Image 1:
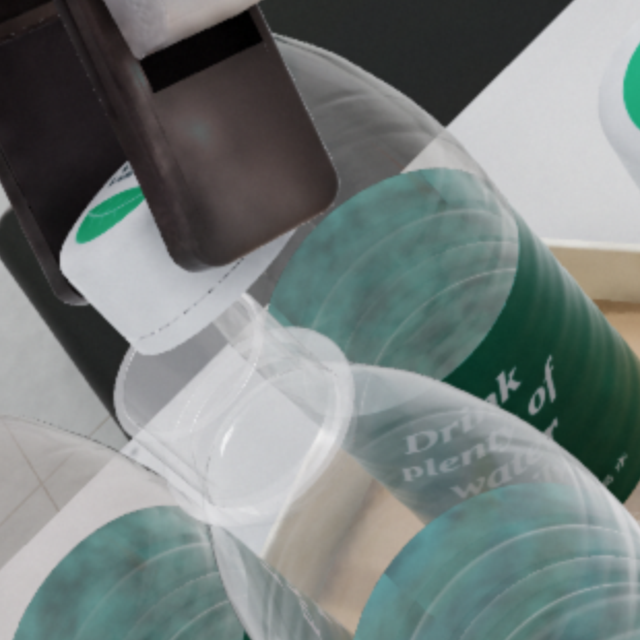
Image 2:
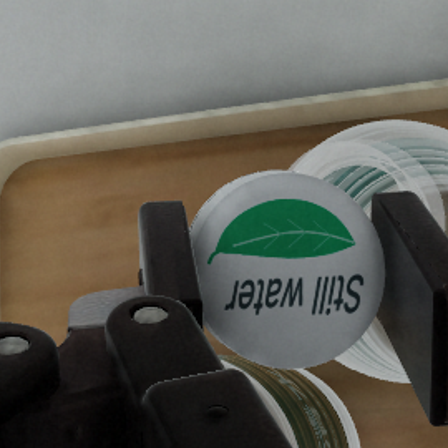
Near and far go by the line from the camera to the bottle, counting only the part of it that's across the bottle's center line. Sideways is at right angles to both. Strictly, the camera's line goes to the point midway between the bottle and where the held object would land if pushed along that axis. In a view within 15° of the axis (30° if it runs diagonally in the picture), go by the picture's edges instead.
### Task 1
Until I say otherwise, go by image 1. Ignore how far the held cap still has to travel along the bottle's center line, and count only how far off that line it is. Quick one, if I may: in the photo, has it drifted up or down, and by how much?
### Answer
Up, 13.4 mm
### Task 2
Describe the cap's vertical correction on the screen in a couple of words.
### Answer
Move it down
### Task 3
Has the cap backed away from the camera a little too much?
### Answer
No
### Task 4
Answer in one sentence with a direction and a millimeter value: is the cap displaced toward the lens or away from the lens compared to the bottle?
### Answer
It is displaced 5.5 mm toward the lens.
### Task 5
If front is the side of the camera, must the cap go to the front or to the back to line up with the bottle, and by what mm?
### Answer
To the back, 5.5 mm.
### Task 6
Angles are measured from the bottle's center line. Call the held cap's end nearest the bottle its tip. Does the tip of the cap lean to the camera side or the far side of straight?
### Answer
It leans to the camera side, by 23°.
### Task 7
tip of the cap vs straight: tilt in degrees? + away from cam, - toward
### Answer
-23°
